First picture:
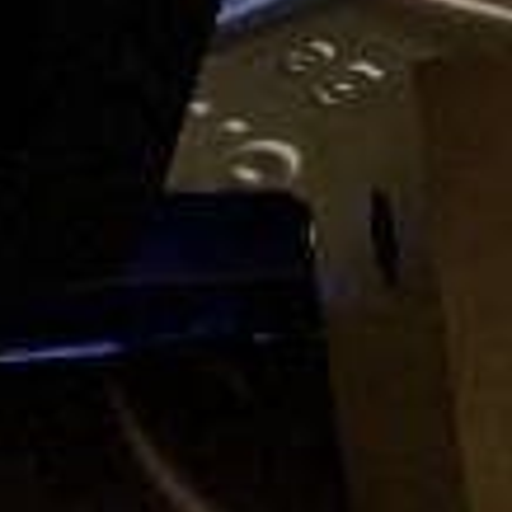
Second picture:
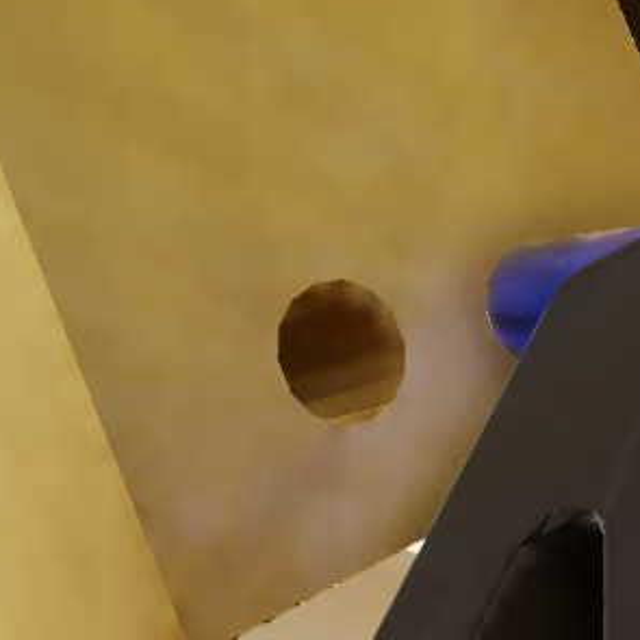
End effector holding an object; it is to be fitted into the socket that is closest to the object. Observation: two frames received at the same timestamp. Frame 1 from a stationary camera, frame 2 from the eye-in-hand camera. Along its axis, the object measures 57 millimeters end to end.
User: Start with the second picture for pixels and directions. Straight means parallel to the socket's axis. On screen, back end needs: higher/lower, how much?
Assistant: Higher, 7°
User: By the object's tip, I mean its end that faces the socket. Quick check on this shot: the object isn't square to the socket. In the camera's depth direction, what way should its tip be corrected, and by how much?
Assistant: Toward the camera, 6°
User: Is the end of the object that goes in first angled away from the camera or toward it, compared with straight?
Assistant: away
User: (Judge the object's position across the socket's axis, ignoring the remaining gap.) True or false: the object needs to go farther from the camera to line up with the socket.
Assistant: False
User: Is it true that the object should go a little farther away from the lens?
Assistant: No
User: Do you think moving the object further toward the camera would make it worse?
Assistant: No
